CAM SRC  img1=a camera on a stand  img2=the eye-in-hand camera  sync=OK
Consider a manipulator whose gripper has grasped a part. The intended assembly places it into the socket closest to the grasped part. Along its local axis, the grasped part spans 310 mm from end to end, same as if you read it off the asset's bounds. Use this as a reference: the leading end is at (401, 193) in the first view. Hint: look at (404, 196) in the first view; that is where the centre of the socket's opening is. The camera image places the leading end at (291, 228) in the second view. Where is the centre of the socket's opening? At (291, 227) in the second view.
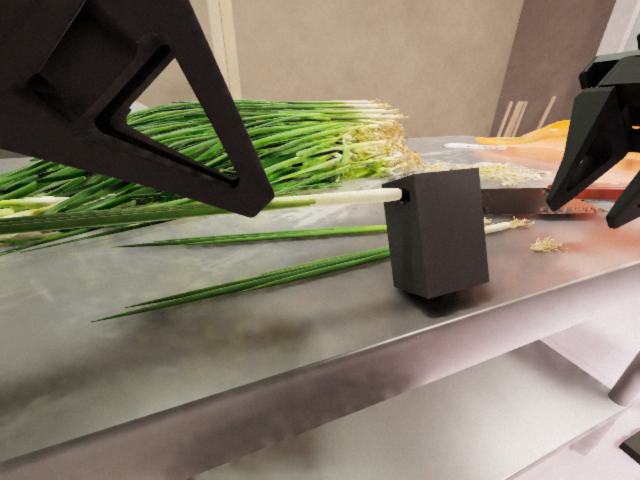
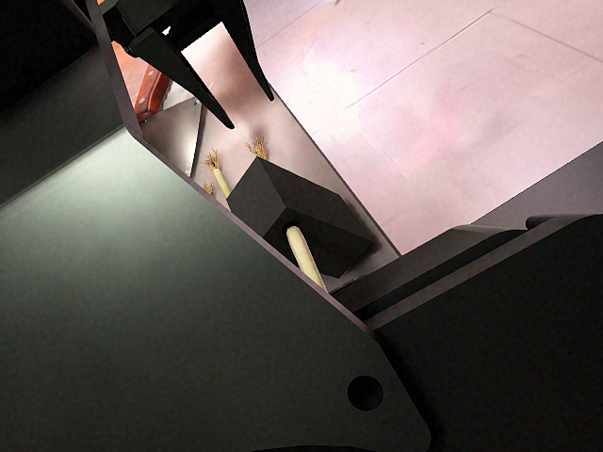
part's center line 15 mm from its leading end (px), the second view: (301, 252)
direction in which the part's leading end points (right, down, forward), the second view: [-0.31, -0.67, 0.68]
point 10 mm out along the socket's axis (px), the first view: (387, 199)
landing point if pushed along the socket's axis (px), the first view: (405, 193)
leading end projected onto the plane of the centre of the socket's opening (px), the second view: (289, 225)
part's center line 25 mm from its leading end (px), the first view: (356, 197)

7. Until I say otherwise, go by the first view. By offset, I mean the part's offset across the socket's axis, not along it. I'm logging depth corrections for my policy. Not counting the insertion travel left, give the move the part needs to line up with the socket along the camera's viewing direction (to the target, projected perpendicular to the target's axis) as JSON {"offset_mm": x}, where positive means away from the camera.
{"offset_mm": 0.9}

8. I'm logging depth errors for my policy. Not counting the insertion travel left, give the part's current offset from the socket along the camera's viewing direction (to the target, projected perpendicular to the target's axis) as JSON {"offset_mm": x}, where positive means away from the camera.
{"offset_mm": -0.9}

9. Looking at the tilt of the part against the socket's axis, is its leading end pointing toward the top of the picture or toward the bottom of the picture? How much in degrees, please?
2° down

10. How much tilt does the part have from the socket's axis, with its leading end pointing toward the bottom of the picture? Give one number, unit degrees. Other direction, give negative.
2
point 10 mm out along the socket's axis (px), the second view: (299, 242)

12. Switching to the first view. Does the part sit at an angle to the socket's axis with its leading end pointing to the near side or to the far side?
near side

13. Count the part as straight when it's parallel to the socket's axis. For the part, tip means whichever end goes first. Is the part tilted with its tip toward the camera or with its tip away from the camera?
It's tilted 3° with its tip toward the camera.

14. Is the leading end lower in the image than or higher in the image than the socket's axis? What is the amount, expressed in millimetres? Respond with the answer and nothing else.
1.8 mm higher
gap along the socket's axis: 2.5 mm

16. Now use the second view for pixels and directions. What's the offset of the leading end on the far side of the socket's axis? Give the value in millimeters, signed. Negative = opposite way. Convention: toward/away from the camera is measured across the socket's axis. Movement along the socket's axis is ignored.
-2.0
